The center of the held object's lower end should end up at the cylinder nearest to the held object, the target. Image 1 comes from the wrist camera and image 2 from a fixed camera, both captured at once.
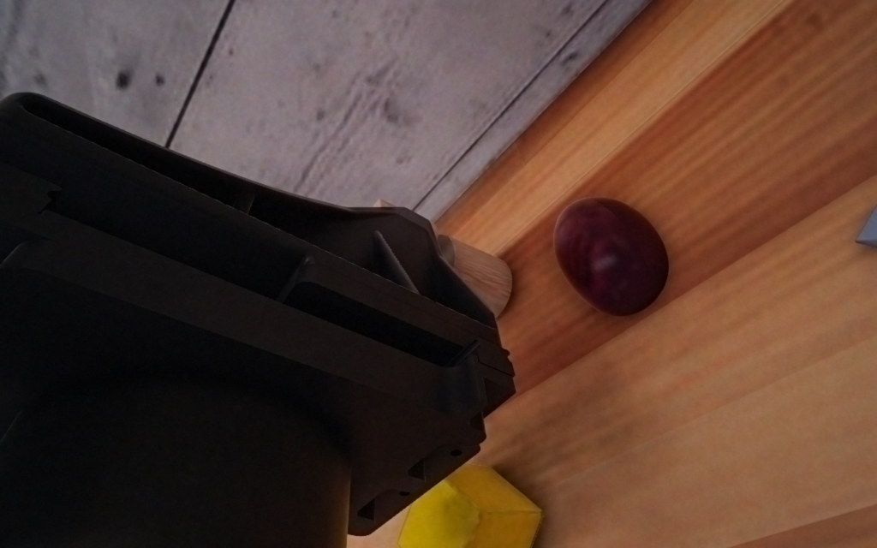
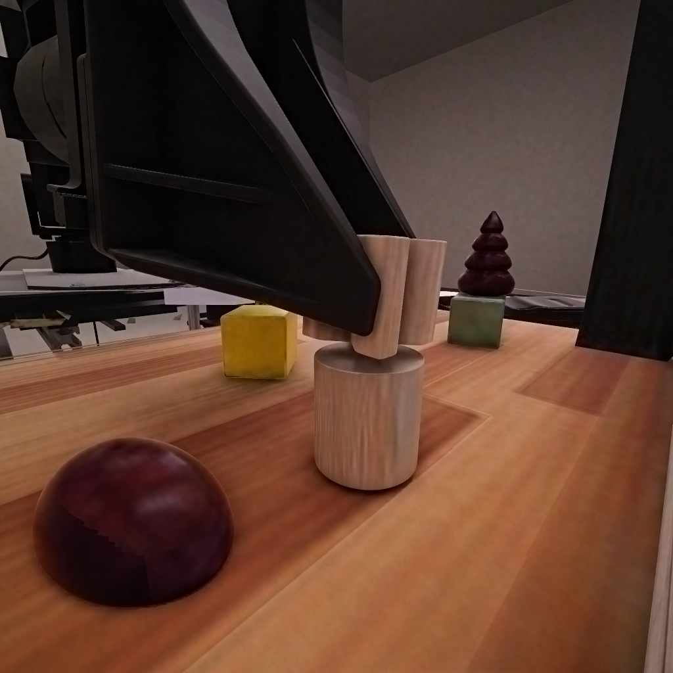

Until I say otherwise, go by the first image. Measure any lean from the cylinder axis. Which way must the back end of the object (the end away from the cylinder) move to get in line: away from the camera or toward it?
Toward it
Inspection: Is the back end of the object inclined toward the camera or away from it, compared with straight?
The back end is inclined 3° away from the camera.
